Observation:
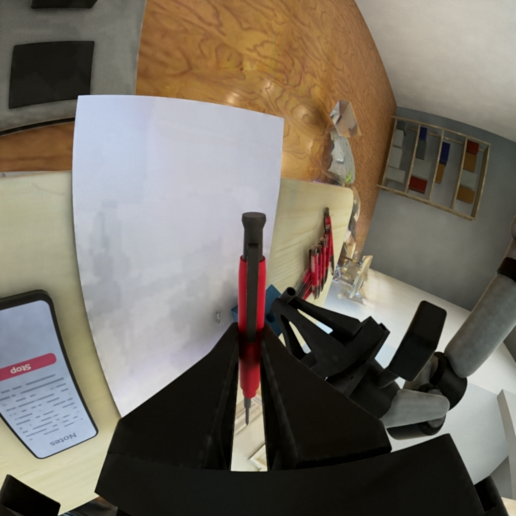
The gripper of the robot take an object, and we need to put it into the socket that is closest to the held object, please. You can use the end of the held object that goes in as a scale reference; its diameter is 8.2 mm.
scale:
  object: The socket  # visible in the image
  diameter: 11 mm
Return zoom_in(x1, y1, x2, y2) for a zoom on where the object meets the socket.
zoom_in(240, 260, 340, 360)
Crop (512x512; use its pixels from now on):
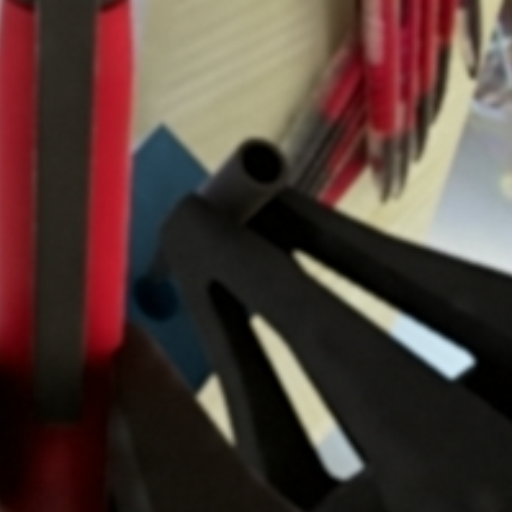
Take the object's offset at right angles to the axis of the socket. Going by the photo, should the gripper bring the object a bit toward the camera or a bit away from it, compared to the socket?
A bit toward the camera, 1.9 mm.
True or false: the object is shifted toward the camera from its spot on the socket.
False
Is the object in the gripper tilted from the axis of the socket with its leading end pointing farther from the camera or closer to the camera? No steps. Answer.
Farther
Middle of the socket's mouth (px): [155, 297]
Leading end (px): [151, 277]
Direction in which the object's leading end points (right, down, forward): [-0.33, 0.56, 0.76]
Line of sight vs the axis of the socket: 41.7°
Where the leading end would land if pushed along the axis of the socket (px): [150, 278]
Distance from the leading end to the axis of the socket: 4.3 mm
